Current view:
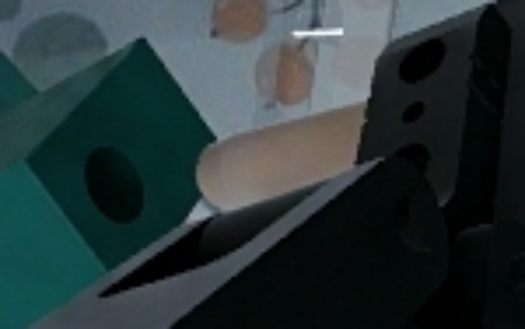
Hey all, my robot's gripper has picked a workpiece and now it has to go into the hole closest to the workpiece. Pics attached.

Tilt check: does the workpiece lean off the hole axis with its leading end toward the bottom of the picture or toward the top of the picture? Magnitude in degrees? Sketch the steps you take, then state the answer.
Leading end at [206, 179]
20 mm back along its center line: [308, 154]
If it were straight, that would be at [310, 131]
The difference has a component of 20.6 px toward the bottom of the picture
At about 7.07 px/mm, that's 20.6 / 7.07 = 2.9 mm
Its back end leans asin(2.9 / 20) = 8° that way, so its leading end points toward the top of the picture
Final answer: 8° up

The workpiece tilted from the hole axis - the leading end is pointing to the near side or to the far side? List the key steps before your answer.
If it were straight, the workpiece would be seen about 54° from end-on
It's seen about 47° from end-on
Its back end leans 54 - 47 = 7° to the near side, so its leading end points to the far side
Final answer: Far side

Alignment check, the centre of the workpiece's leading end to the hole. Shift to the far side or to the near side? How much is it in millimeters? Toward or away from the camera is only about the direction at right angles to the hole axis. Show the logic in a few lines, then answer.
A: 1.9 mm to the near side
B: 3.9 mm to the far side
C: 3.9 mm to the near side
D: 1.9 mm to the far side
Leading end at [206, 179], hole at [114, 184]
Gap along the axis ≈ 14.8 mm
Pushed straight in, it lands at [136, 211]
Its miss has a component of 8.2 px to the far side
Scale that way ≈ 4.23 px/mm
Offset = 8.2 / 4.23 = 1.9 mm
Final answer: A
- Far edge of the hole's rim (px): [138, 173]
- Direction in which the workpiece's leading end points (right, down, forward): [-0.77, 0.24, 0.59]
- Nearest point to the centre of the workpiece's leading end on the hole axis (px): [184, 150]
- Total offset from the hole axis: 5.6 mm
